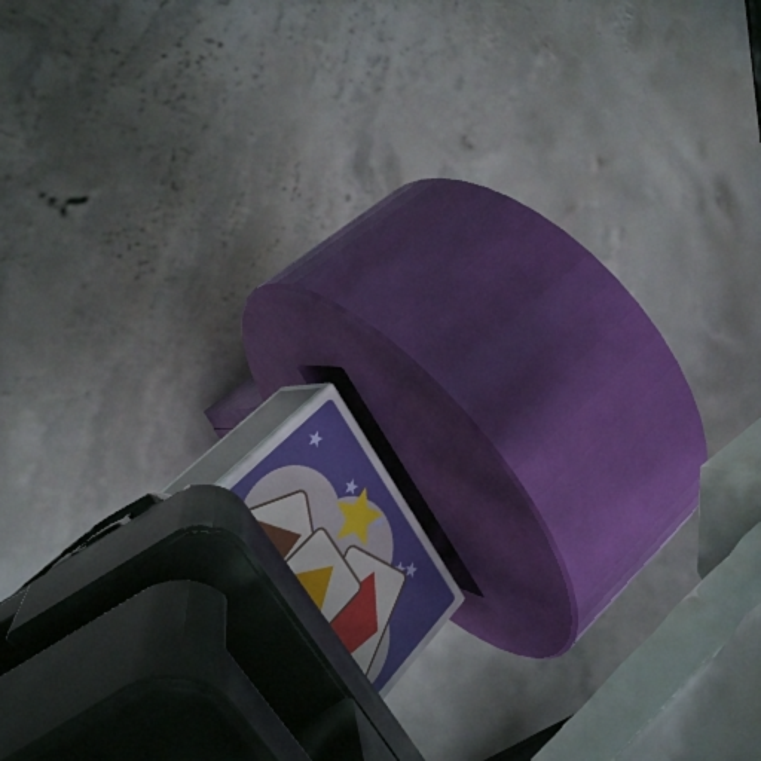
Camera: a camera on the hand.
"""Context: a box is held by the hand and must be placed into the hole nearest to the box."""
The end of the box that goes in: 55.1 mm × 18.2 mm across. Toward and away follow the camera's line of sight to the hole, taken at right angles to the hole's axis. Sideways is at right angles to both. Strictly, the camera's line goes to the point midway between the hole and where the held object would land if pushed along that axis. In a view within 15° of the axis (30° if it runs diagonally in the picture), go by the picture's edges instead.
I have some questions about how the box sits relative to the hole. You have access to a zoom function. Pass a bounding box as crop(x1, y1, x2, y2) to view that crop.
crop(240, 290, 660, 710)
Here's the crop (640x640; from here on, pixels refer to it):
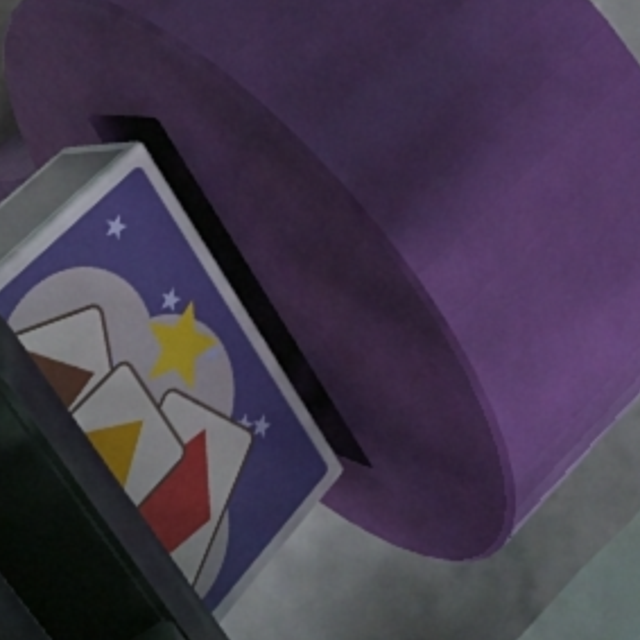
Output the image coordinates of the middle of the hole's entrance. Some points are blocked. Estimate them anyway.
[229, 291]
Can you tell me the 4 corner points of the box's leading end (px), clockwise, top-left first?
[66, 144], [144, 137], [348, 468], [263, 451]
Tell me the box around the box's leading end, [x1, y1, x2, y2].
[66, 137, 348, 468]
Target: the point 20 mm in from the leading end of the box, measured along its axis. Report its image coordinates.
[109, 409]
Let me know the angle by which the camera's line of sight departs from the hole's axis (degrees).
71 deg
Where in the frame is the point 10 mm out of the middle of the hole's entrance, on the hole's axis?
[175, 338]
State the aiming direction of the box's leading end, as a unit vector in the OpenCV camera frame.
[0.63, -0.58, 0.52]
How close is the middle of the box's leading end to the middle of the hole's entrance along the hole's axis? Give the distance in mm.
4 mm
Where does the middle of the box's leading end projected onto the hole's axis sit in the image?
[209, 308]
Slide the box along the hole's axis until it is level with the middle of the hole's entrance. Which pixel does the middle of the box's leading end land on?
[228, 290]
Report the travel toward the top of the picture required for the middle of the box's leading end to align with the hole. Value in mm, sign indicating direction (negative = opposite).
0
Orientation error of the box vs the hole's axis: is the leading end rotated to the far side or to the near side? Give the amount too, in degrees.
Far side, 8 deg
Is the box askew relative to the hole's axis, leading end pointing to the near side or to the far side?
Far side
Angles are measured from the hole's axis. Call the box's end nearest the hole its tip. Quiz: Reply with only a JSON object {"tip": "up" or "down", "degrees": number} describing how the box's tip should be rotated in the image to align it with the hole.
{"tip": "down", "degrees": 4}
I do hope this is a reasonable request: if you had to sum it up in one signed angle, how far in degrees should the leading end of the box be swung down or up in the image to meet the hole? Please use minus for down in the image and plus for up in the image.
-4°
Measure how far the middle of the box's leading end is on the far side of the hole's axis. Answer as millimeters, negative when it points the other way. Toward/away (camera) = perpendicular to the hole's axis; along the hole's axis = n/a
0
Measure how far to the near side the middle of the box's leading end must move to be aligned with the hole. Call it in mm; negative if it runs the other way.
0
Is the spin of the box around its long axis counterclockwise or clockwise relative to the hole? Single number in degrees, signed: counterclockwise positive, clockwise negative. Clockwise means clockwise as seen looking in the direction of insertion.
-1
